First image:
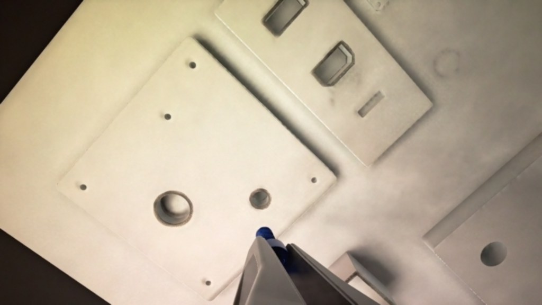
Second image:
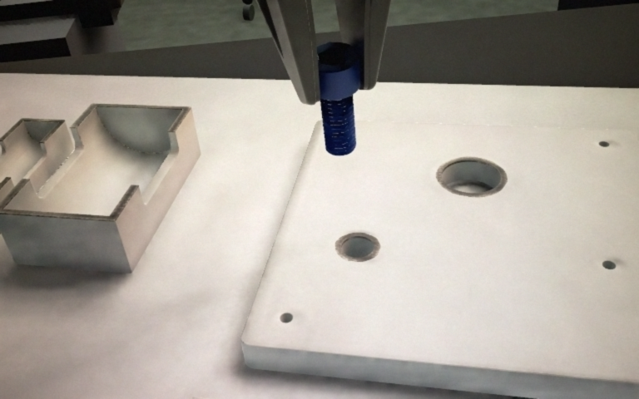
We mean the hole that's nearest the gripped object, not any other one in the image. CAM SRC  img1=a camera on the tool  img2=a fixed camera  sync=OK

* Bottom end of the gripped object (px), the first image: (263, 234)
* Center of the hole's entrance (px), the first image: (260, 199)
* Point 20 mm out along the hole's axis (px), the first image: (261, 214)
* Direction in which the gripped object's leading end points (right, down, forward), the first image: [-0.17, -0.12, 0.98]
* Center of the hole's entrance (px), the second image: (357, 246)
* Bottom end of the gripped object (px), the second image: (340, 146)
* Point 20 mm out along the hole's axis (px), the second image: (354, 190)
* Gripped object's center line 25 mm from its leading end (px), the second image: (333, 67)
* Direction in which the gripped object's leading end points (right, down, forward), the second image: [0.09, 0.69, 0.72]
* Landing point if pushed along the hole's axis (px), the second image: (346, 239)
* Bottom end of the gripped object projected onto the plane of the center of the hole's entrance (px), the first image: (261, 206)
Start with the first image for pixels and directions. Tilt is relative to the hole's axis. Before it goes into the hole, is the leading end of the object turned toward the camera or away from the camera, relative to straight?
away
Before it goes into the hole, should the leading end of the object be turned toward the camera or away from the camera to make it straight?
toward
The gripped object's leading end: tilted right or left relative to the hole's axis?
Left
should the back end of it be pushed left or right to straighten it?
left
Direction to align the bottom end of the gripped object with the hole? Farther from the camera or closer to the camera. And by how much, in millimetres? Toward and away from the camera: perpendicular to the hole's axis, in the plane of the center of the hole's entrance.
Closer, 4.6 mm
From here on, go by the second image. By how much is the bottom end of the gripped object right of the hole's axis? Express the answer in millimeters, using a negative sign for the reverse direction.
-3.0
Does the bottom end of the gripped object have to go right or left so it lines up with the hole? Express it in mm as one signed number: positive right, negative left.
3.0
